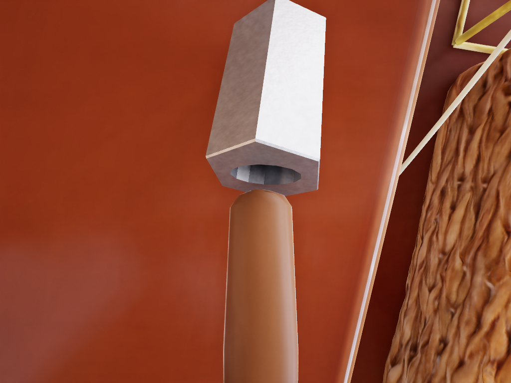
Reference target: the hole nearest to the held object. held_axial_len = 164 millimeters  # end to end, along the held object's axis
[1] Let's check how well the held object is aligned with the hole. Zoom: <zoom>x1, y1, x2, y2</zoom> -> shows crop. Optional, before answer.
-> <zoom>130, 113, 400, 383</zoom>
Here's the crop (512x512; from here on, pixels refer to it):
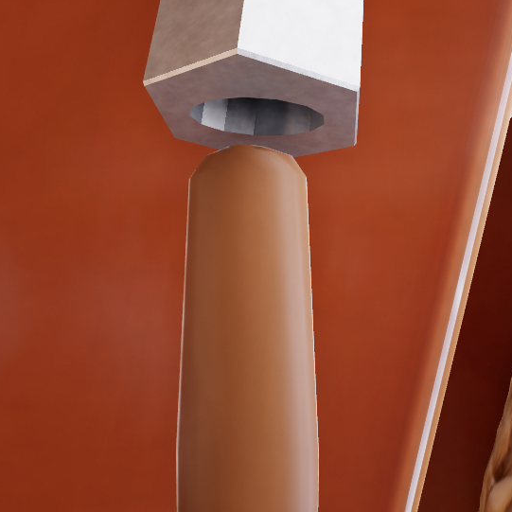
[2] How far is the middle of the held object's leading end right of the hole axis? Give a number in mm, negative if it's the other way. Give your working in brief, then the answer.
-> Leading end at [246, 151], hole at [255, 117]
Gap along the axis ≈ 3.8 mm
Pushed straight in, it lands at [249, 127]
Its miss has a component of 4.0 px left
Scale that way ≈ 7.05 px/mm
Offset = 4.0 / 7.05 = 0.6 mm
=> -0.6
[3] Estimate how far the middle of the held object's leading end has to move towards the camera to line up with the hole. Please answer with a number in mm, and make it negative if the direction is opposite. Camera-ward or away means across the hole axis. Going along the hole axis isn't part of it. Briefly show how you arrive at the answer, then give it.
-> Leading end at [246, 151], hole at [255, 117]
Gap along the axis ≈ 3.8 mm
Pushed straight in, it lands at [249, 127]
Its miss has a component of 10.9 px farther from the camera
Scale that way ≈ 3.13 px/mm
Offset = 10.9 / 3.13 = 3.5 mm
=> 3.5
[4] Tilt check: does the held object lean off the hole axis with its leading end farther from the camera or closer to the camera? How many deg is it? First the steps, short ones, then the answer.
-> If it were straight, the held object would be seen about 67° from end-on
It's seen about 79° from end-on
Its rear end leans 79 - 67 = 12° farther from the camera, so its leading end points closer to the camera
=> 12 degrees closer
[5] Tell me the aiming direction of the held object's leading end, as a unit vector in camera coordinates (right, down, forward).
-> [0.01, -0.98, 0.20]
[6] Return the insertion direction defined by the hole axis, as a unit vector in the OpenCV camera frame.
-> [0.12, -0.91, 0.40]
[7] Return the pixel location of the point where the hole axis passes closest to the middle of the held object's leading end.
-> [252, 142]
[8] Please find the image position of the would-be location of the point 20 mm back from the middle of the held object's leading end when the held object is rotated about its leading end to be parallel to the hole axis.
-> [228, 293]
